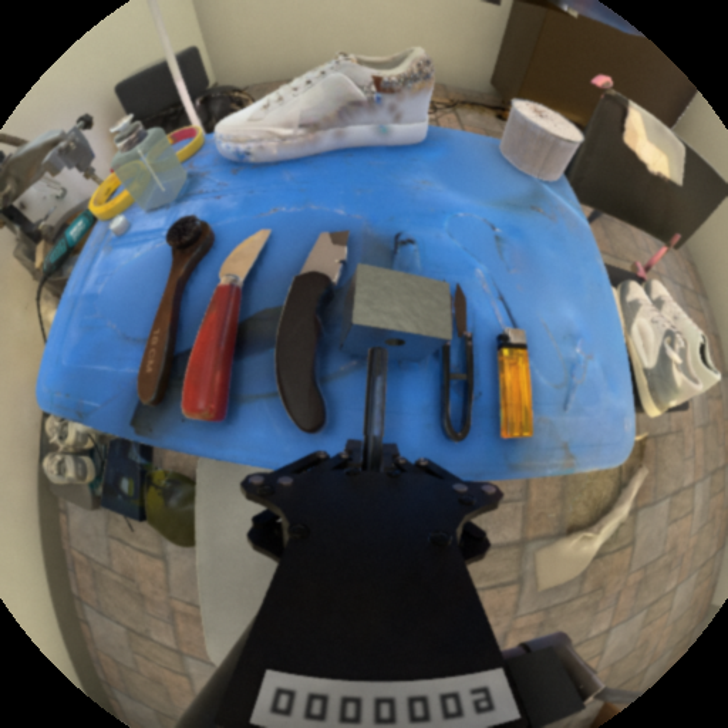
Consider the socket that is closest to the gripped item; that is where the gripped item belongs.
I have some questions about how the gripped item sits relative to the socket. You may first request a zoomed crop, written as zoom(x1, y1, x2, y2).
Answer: zoom(300, 310, 450, 460)
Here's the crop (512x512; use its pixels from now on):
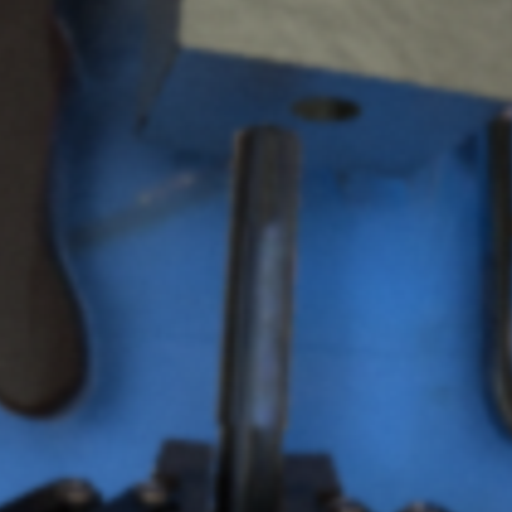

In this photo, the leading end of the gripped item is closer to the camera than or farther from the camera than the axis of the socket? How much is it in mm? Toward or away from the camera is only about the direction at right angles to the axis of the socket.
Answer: Unclear from this view: somewhere between 8 mm closer and 3 mm farther. A closer look or another angle would help.

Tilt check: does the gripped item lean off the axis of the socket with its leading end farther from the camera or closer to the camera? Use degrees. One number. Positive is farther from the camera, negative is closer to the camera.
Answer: 0

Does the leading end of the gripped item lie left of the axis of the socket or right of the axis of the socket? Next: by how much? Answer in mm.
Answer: 9 mm left

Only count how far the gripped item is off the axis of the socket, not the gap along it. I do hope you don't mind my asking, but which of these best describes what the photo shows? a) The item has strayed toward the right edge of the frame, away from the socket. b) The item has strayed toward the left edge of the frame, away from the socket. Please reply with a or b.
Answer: b

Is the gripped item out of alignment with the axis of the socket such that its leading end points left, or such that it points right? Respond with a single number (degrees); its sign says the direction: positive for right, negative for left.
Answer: 0

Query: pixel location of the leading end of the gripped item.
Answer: (268, 131)

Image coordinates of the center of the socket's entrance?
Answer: (325, 110)

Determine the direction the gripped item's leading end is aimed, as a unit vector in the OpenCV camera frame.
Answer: [0.08, -0.96, 0.28]

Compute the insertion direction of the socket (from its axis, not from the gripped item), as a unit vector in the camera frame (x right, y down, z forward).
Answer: [0.07, -0.96, 0.28]

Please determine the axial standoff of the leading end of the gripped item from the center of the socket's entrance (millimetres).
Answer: 5

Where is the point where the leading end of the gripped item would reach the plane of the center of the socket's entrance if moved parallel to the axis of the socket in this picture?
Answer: (270, 101)

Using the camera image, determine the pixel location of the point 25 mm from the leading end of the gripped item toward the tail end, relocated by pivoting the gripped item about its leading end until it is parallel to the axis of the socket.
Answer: (259, 277)

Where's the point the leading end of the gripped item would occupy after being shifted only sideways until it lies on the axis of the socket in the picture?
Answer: (324, 140)
